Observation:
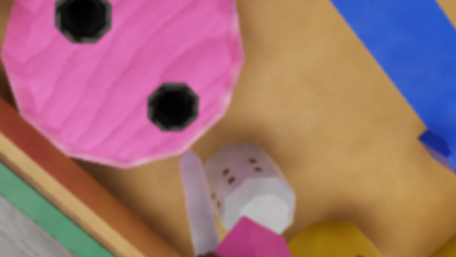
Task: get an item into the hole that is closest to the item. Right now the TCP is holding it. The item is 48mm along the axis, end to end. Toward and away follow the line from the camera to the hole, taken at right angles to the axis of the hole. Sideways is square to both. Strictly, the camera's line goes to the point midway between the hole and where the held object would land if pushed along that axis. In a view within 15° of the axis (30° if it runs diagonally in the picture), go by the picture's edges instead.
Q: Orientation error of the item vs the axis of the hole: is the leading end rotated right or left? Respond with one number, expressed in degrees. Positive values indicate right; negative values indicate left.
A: 7
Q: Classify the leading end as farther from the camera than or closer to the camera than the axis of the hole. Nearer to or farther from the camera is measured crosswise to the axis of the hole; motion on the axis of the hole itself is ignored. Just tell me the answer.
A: farther
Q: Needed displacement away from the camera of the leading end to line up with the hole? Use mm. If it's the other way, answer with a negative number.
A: -7.1
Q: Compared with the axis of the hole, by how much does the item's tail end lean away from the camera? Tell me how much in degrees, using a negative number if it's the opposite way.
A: 3
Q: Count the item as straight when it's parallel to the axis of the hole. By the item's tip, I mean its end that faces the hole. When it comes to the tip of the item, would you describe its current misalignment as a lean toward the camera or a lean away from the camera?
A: Toward
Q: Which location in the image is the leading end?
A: (188, 153)
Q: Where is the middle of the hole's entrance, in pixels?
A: (173, 107)
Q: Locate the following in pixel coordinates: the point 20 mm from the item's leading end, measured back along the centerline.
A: (200, 211)
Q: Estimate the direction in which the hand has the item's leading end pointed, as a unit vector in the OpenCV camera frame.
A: [-0.11, -0.44, 0.89]
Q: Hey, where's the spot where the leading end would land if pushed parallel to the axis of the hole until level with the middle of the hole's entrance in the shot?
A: (182, 140)
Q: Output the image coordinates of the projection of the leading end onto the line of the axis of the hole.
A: (179, 118)
